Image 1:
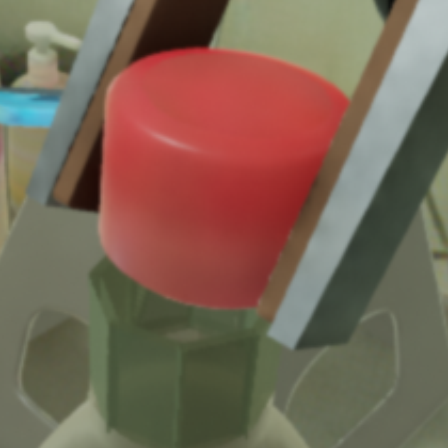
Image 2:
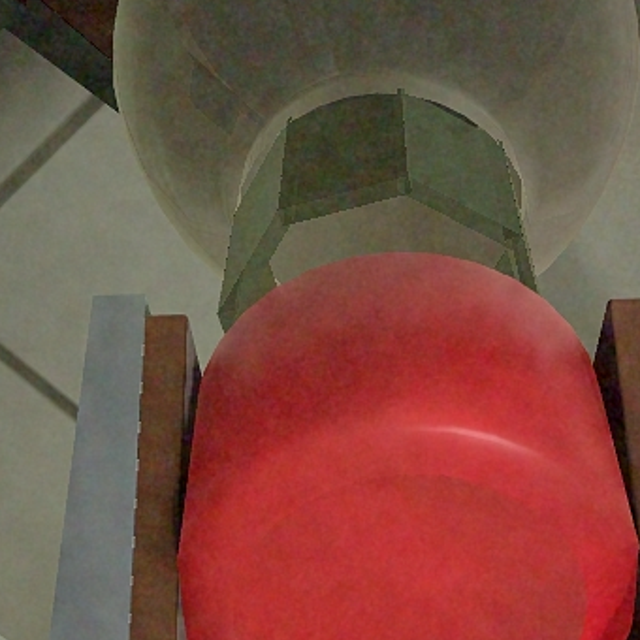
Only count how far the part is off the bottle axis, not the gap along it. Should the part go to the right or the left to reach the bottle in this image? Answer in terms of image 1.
The left

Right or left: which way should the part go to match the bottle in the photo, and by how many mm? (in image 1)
Left, 3.2 mm

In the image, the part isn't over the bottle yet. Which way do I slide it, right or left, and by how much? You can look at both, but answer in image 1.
Left, 3.2 mm

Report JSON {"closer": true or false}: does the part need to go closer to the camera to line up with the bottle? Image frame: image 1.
{"closer": true}

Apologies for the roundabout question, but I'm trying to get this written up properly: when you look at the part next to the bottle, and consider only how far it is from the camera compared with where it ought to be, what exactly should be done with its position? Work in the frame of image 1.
Move it closer to the camera

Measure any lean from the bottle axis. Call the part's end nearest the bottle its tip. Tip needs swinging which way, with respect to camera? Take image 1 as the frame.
Away from the camera.
